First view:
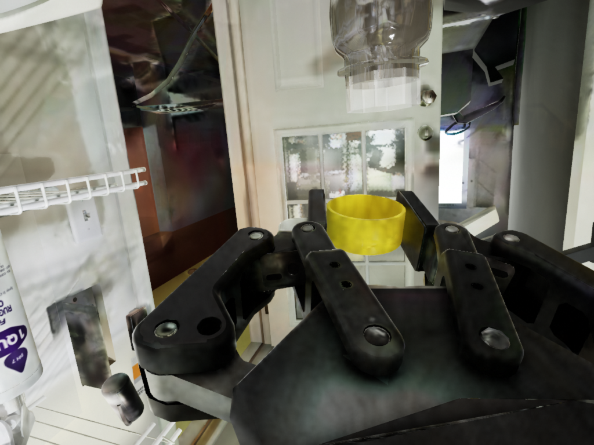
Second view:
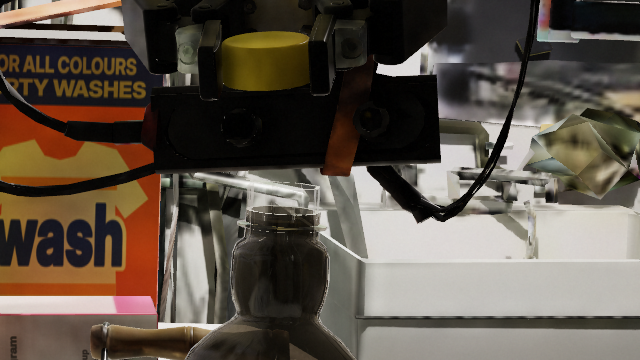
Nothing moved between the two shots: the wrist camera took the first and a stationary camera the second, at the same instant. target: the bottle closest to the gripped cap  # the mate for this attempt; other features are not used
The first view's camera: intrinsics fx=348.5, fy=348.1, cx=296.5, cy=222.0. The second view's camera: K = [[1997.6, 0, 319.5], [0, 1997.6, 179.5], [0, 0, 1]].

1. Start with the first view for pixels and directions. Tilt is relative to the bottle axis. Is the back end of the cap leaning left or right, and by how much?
Left, 6°

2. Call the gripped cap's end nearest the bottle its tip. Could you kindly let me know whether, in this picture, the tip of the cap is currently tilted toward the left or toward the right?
The tip is tilted toward the right.

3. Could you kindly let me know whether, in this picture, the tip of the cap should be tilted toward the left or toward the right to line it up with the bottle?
The tip should be tilted toward the left.

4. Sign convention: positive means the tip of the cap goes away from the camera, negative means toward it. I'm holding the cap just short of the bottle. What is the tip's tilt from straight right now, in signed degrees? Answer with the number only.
-9

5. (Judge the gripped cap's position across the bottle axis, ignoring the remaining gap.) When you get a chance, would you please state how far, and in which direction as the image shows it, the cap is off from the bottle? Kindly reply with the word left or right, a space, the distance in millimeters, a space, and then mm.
left 7.9 mm

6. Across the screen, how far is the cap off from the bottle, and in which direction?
7.9 mm to the left

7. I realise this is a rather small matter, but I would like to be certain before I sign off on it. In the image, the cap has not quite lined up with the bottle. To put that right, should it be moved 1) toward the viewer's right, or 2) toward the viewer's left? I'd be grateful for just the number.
1
